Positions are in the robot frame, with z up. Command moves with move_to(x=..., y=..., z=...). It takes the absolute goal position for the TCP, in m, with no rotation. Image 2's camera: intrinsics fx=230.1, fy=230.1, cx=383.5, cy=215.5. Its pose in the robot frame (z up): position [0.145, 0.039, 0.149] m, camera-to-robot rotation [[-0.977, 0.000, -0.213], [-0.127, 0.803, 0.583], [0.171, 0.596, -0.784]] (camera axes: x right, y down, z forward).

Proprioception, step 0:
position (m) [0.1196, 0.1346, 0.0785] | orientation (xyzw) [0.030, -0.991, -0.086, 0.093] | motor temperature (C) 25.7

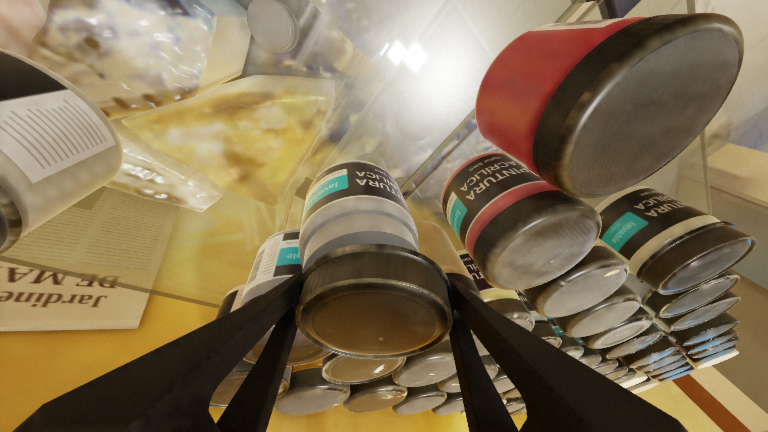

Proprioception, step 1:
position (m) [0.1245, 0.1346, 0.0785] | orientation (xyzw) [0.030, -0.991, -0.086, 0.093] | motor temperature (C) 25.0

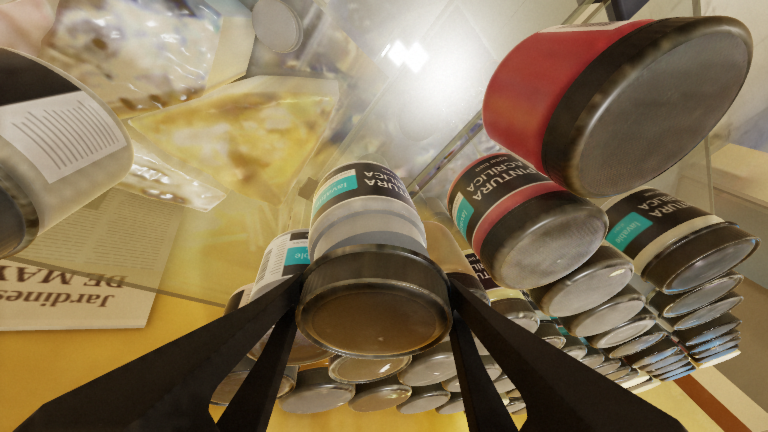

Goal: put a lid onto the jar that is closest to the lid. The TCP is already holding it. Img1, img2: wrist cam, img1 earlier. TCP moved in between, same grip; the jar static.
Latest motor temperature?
25.0 C
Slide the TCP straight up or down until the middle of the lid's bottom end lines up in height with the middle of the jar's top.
move_to(x=0.1245, y=0.1346, z=0.0668)
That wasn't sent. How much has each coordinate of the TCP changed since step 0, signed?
[0.0049, 0.0000, 0.0000]
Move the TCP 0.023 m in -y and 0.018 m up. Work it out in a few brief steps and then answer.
Now at [0.1245, 0.1346, 0.0785]
Move by [0.0000, -0.0230, 0.0180]
x: 0.1245 + 0.0000 = 0.1245
y: 0.1346 - 0.0230 = 0.1116
z: 0.0785 + 0.0180 = 0.0965
=> move_to(x=0.1245, y=0.1116, z=0.0965)
